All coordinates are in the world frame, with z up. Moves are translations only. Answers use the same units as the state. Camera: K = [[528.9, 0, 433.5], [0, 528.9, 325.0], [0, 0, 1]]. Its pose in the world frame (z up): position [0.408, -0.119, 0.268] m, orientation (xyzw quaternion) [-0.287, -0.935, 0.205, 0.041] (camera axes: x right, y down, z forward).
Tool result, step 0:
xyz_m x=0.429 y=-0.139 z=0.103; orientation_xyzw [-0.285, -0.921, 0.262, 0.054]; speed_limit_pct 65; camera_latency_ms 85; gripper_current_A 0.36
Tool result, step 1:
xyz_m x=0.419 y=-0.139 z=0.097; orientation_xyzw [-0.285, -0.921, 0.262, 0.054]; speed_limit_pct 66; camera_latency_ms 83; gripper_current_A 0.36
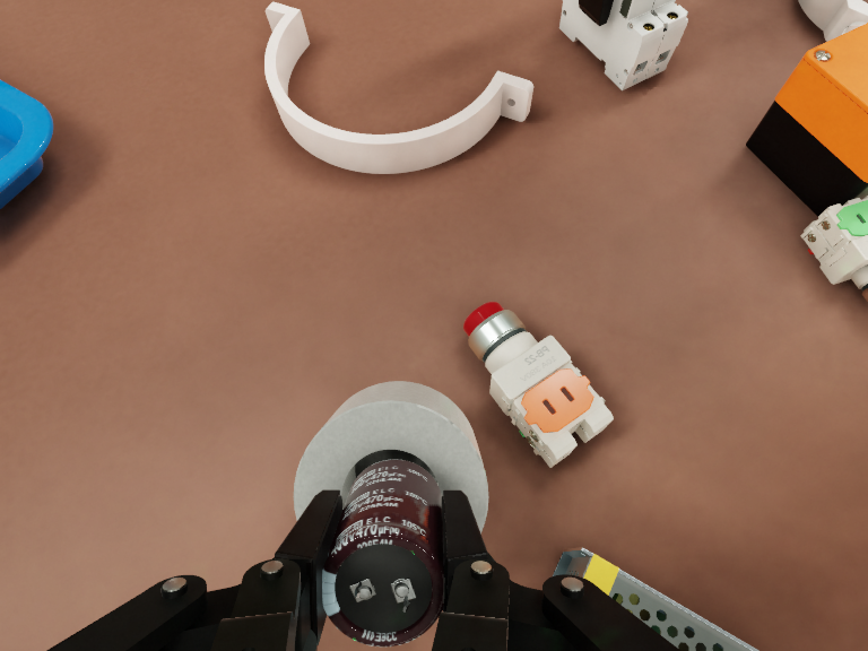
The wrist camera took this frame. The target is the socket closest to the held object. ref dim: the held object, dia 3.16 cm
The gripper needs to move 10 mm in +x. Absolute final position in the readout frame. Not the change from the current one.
x=0.429 y=-0.139 z=0.097

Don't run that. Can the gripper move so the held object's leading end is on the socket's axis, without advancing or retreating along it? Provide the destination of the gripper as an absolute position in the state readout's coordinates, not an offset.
x=0.421 y=-0.140 z=0.097
